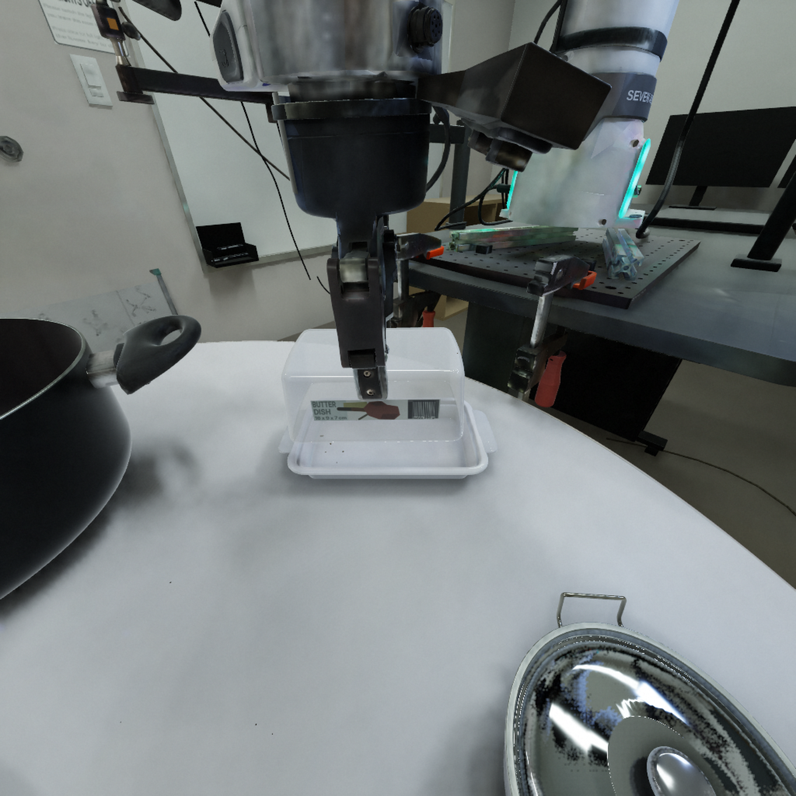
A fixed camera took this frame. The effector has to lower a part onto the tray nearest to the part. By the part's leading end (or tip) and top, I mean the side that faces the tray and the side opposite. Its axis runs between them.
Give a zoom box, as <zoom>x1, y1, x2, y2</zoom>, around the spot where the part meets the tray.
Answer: <zoom>160, 260, 550, 650</zoom>
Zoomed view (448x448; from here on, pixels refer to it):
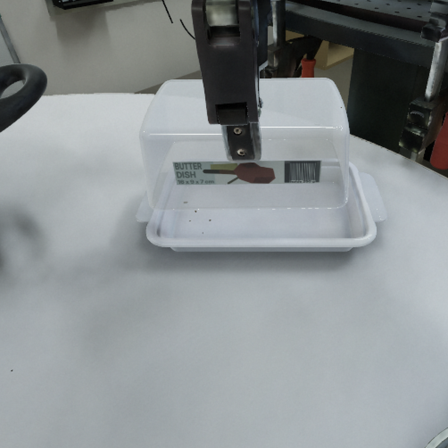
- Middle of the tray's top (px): x=262, y=194
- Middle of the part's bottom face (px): x=250, y=170
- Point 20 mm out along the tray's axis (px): x=262, y=173
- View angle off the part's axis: 50°
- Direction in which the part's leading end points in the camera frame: [0.01, 0.79, 0.62]
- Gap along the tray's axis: 7.5 mm
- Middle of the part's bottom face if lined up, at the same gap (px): x=262, y=186
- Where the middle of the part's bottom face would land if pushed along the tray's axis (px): x=250, y=178
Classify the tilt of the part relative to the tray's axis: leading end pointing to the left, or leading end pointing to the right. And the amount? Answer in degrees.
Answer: Right, 1°
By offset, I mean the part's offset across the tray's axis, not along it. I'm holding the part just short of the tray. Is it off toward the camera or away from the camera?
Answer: It's off away from the camera.
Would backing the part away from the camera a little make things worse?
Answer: Yes
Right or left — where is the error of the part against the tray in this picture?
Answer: Left
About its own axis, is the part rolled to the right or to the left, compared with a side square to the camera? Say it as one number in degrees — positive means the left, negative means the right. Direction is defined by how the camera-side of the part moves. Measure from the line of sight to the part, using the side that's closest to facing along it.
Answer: 4
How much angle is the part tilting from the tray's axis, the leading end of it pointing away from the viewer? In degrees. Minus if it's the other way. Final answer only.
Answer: 4
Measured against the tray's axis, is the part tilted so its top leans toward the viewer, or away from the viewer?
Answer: Toward
